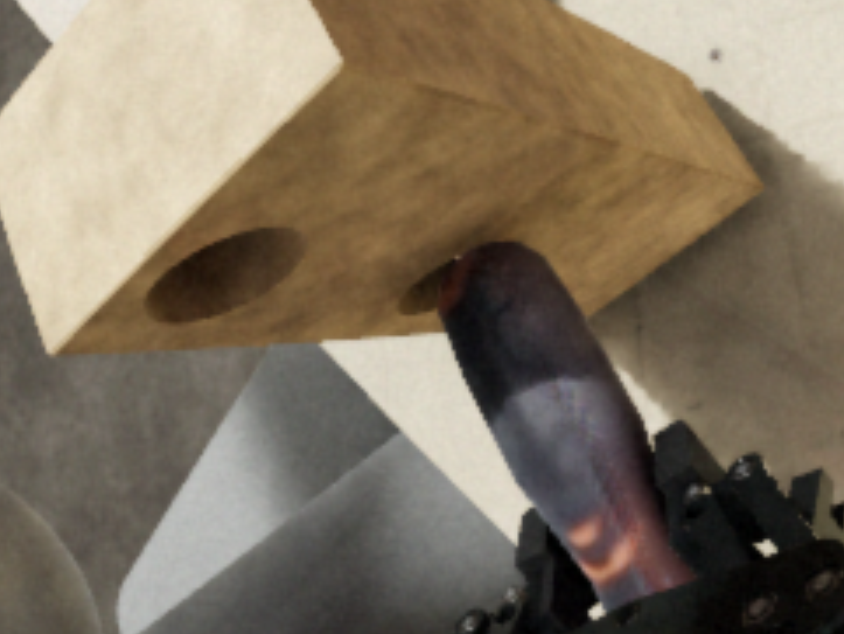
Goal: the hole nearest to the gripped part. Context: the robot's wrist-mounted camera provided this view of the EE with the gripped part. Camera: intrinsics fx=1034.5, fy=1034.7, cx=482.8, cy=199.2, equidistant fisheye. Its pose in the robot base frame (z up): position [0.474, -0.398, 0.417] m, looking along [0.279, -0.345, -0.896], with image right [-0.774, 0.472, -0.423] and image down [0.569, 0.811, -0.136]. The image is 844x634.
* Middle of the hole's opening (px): (456, 280)
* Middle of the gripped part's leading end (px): (473, 254)
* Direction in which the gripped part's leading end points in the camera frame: [-0.46, -0.81, 0.36]
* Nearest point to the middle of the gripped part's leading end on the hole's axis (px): (458, 283)
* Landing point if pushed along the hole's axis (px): (471, 250)
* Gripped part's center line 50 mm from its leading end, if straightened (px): (591, 460)
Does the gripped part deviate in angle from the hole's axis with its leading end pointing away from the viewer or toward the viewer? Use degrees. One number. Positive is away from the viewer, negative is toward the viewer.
1
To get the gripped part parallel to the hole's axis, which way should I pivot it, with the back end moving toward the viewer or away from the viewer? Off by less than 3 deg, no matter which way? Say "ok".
ok
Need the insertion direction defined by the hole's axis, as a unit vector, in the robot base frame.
[0.00, -1.00, 0.00]
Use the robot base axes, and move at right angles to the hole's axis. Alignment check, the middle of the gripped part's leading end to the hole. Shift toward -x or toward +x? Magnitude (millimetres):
+x, 10 mm
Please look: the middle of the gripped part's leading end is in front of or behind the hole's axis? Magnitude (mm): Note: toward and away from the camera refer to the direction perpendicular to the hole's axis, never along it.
Can't tell exactly from this view: somewhere between 17 mm in front and 6 mm in front. A closer look or another angle would help.
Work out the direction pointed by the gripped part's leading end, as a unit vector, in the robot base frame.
[0.00, -1.00, -0.02]
